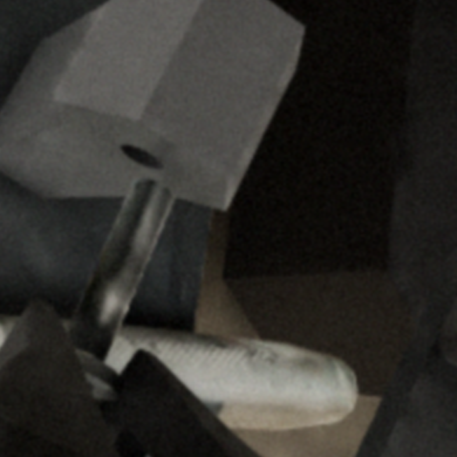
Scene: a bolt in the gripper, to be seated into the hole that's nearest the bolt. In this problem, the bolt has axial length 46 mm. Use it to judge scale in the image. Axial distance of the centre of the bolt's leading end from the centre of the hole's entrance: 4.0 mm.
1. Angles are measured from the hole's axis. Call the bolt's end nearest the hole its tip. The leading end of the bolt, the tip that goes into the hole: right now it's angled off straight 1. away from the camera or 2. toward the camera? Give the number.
1
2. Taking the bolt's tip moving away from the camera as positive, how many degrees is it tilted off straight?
7°
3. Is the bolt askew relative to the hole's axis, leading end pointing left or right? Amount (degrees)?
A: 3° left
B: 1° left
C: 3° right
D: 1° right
A
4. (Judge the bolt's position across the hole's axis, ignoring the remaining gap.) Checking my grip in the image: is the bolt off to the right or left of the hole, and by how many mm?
Right, 4.6 mm
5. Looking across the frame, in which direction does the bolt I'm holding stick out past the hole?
To the right.
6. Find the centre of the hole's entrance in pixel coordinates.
(142, 157)
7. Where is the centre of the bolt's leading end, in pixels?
(155, 188)
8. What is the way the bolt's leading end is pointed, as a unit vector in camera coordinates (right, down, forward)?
[0.37, -0.82, 0.44]
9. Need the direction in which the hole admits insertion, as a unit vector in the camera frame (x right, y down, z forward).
[0.44, -0.84, 0.32]
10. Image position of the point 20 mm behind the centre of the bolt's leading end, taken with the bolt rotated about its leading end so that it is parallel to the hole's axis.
(103, 289)
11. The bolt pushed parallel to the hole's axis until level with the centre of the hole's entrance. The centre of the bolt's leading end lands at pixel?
(165, 168)
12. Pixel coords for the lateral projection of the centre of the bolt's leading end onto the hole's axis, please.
(131, 176)
